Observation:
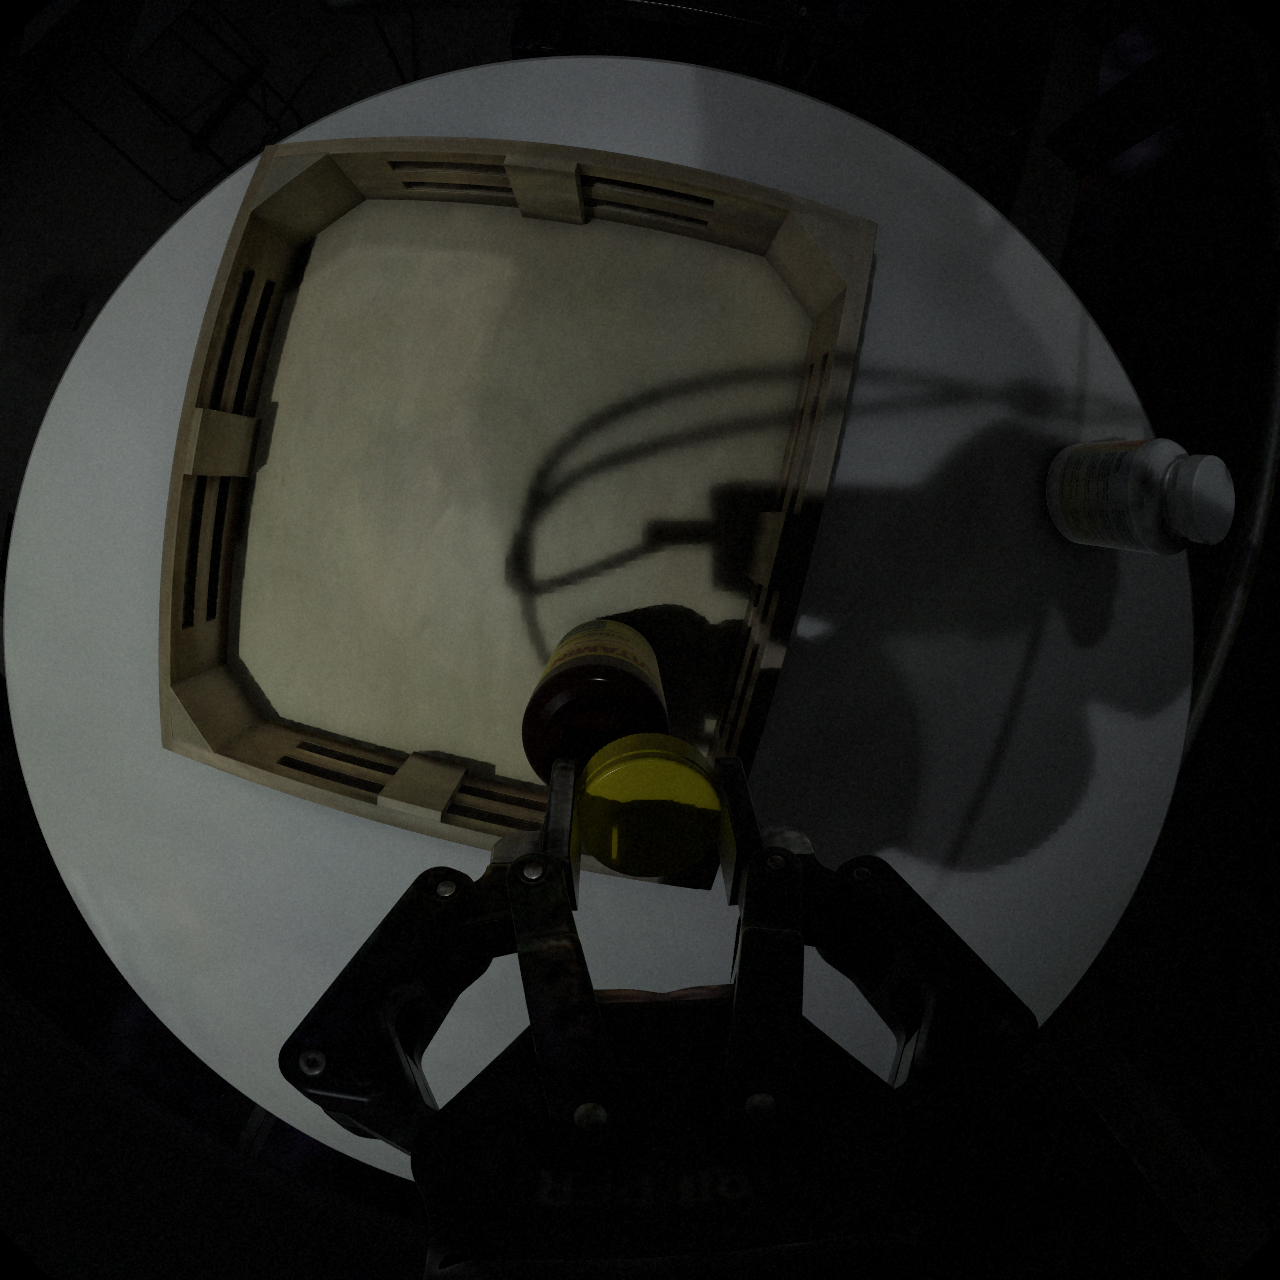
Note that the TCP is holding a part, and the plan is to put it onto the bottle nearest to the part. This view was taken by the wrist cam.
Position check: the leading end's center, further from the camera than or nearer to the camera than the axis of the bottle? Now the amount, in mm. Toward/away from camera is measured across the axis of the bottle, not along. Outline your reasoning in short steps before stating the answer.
Leading end at (647, 794), bottle at (592, 761)
Gap along the axis ≈ 14.6 mm
Pushed straight on, it lands at (646, 773)
Its miss has a component of 10.4 px further from the camera
Scale that way ≈ 2.95 px/mm
Offset = 10.4 / 2.95 = 3.5 mm
=> further, 3.5 mm
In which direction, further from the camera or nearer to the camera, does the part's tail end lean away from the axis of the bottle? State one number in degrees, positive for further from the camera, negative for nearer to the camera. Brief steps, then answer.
Leading end at (647, 794)
10 mm back along its center line: (649, 814)
If it were straight, that would be at (649, 811)
The difference has a component of 2.7 px further from the camera
At about 3.2 px/mm, that's 2.7 / 3.2 = 0.8 mm
Its tail end leans asin(0.8 / 10) = 5° that way, so its leading end points nearer to the camera
=> 5
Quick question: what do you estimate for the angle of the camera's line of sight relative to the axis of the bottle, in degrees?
24°
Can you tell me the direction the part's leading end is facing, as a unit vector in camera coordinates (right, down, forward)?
[-0.02, -0.29, 0.96]
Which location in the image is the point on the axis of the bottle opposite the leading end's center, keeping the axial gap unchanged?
(589, 782)
